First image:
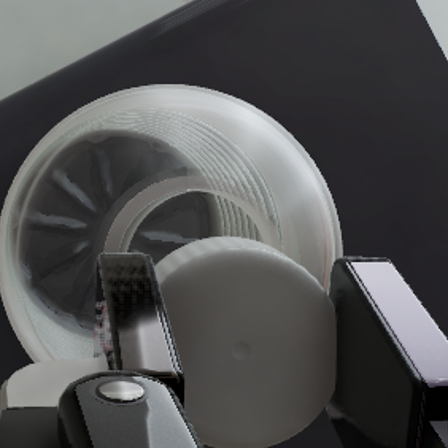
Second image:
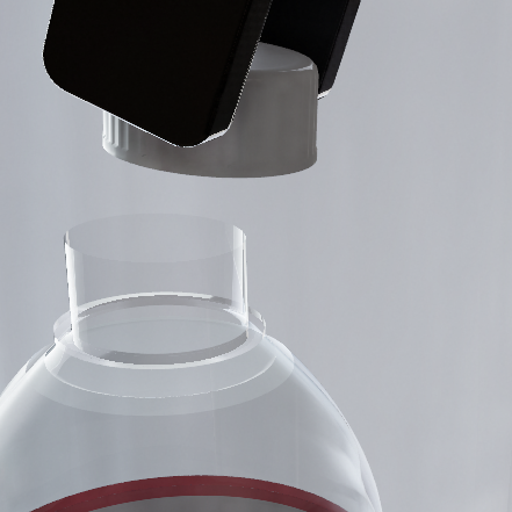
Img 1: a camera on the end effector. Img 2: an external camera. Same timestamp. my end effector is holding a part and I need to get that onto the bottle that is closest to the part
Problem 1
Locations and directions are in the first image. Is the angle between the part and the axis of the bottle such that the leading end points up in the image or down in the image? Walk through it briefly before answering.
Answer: Leading end at (225, 334)
10 mm back along its center line: (237, 346)
If it were straight, that would be at (237, 343)
The difference has a component of 3.3 px down in the image
At about 7.59 px/mm, that's 3.3 / 7.59 = 0.4 mm
Its back end leans asin(0.4 / 10) = 2° that way, so its leading end points up in the image
Answer: up

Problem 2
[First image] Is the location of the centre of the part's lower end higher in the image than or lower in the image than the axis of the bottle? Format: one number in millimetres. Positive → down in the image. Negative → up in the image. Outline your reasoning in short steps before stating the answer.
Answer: Leading end at (225, 334), bottle at (193, 265)
Gap along the axis ≈ 25.8 mm
Pushed straight on, it lands at (199, 315)
Its miss has a component of 50.3 px down in the image
Scale that way ≈ 6.24 px/mm
Offset = 50.3 / 6.24 = 8.1 mm
Answer: 8.1
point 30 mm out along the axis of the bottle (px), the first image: (223, 279)
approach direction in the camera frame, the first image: [0.04, -0.02, 1.00]
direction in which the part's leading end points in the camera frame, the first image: [0.05, -0.06, 1.00]
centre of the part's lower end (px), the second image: (212, 149)
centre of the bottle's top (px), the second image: (161, 321)
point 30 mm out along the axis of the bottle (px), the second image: (151, 110)
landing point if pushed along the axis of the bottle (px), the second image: (217, 328)

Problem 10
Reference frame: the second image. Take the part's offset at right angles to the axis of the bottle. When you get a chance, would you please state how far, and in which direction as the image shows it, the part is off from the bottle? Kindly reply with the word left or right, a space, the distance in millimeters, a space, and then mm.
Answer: right 7.6 mm

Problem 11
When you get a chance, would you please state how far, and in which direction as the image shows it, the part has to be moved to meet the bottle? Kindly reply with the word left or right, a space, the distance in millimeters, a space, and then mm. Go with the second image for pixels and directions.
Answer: left 7.6 mm
